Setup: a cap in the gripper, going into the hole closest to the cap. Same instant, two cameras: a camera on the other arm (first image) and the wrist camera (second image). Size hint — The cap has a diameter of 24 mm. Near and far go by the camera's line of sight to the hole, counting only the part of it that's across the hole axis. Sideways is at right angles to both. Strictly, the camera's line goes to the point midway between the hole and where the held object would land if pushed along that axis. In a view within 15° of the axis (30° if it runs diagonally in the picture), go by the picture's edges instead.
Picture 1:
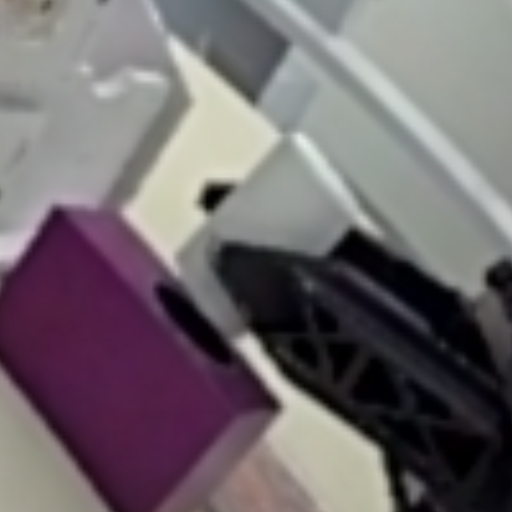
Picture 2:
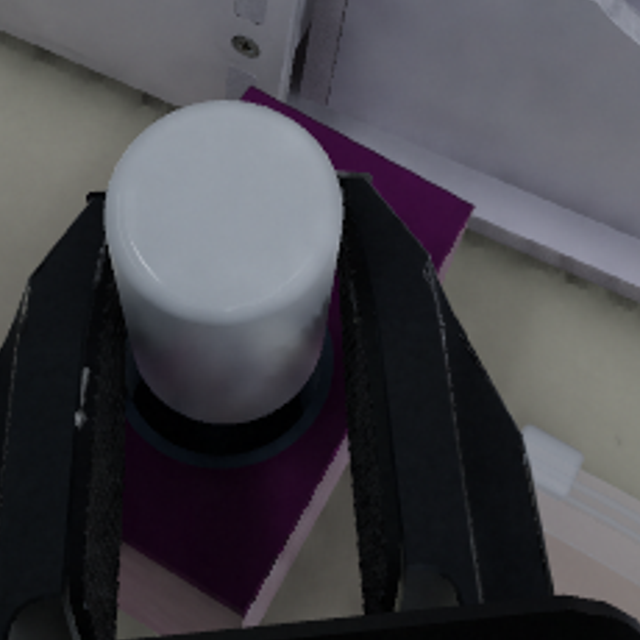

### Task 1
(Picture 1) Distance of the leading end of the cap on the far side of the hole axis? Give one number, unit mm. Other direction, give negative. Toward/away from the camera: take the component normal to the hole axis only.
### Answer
0
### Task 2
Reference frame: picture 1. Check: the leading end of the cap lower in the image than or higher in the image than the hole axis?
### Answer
Higher
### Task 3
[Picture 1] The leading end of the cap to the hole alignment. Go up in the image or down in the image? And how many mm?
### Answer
Down, 1 mm
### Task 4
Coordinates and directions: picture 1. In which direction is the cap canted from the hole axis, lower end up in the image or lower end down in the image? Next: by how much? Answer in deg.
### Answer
Up, 7.5°
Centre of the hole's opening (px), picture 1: (194, 324)
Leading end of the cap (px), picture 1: (208, 296)
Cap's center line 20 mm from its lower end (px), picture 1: (264, 238)
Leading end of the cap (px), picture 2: (228, 326)
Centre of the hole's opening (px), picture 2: (223, 356)
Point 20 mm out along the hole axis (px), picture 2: (230, 291)
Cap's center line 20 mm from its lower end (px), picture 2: (226, 275)
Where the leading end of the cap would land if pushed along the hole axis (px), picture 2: (225, 349)
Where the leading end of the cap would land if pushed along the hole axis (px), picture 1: (191, 321)
